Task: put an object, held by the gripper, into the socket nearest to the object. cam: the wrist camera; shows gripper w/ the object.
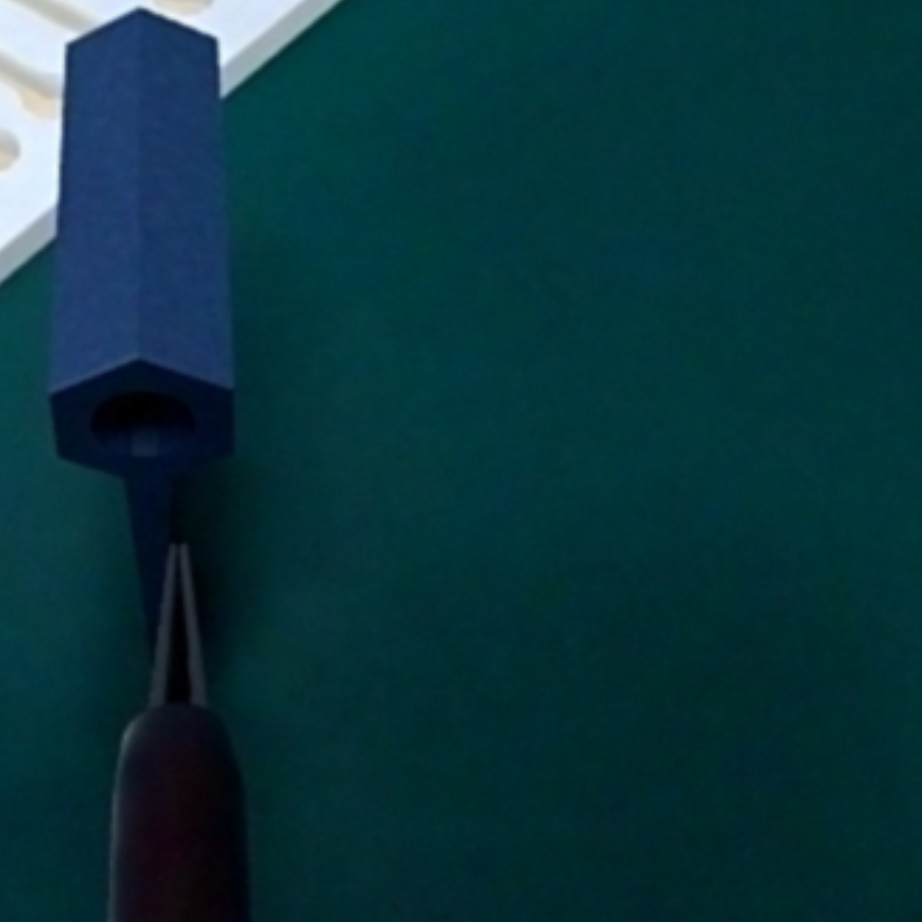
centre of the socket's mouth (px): (143, 424)
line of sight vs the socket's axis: 52°
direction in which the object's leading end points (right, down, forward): [0.05, -0.43, 0.90]
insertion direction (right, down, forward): [0.03, -0.71, 0.71]
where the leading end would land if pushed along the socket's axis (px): (176, 420)

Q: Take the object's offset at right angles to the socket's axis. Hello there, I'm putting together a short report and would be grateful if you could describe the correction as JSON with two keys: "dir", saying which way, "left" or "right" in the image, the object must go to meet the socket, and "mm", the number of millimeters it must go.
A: {"dir": "left", "mm": 3.0}

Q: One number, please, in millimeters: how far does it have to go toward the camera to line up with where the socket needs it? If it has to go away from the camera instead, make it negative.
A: -0.6 mm

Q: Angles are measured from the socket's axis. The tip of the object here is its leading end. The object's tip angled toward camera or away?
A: away

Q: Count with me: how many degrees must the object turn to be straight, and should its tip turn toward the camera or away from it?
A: 20 degrees, toward the camera.
